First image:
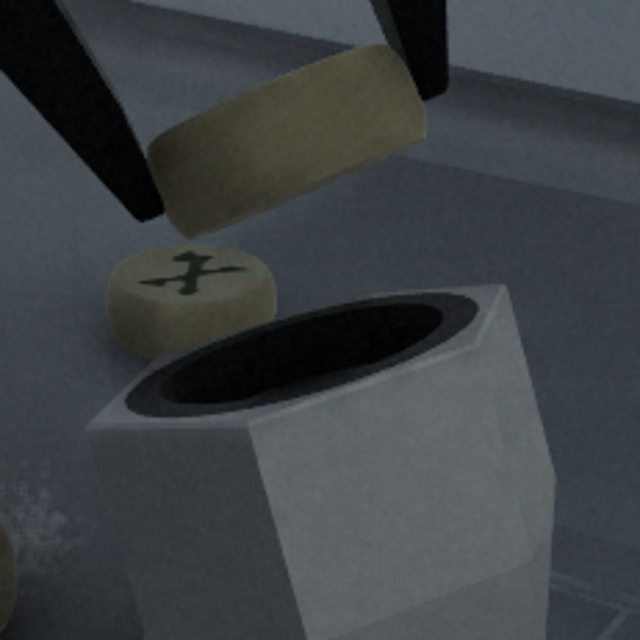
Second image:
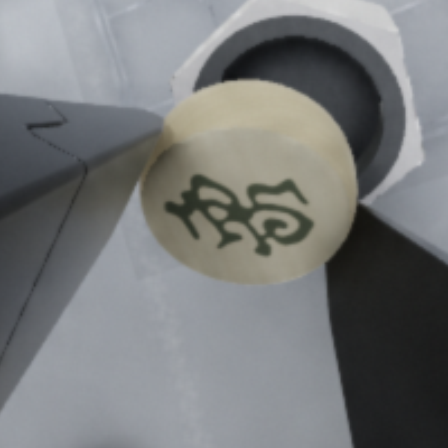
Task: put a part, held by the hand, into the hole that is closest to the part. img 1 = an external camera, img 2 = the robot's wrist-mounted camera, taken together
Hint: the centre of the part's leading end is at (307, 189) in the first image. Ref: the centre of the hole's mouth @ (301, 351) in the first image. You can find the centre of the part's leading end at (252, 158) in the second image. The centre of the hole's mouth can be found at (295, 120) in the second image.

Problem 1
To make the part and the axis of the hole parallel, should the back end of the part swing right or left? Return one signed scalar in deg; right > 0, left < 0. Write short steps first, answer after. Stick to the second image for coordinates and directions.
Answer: Leading end at (252, 158)
10 mm back along its center line: (247, 198)
If it were straight, that would be at (244, 186)
The difference has a component of 4.5 px right
At about 6.05 px/mm, that's 4.5 / 6.05 = 0.7 mm
Its back end leans asin(0.7 / 10) = 4° that way, so its leading end points left
Final answer: -4
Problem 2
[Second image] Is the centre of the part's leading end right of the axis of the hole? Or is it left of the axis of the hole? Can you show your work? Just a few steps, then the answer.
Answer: Leading end at (252, 158), hole at (295, 120)
Gap along the axis ≈ 19.8 mm
Pushed straight in, it lands at (264, 116)
Its miss has a component of 31.1 px left
Scale that way ≈ 4.55 px/mm
Offset = 31.1 / 4.55 = 6.8 mm
Final answer: Left
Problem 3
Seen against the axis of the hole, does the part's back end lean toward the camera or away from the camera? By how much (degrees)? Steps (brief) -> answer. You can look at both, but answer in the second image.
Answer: If it were straight, the part would be seen about 28° from end-on
It's seen about 40° from end-on
Its back end leans 40 - 28 = 12° away from the camera, so its leading end points toward the camera
Final answer: 12 deg away
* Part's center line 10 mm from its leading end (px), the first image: (277, 118)
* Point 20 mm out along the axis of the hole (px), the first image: (261, 204)
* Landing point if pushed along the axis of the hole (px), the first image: (346, 334)
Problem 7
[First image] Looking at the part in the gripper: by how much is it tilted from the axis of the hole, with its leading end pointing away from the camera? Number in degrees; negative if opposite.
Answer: -10
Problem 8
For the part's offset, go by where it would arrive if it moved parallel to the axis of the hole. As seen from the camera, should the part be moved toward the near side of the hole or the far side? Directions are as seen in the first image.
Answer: near
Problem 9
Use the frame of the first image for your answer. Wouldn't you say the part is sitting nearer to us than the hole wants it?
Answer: No
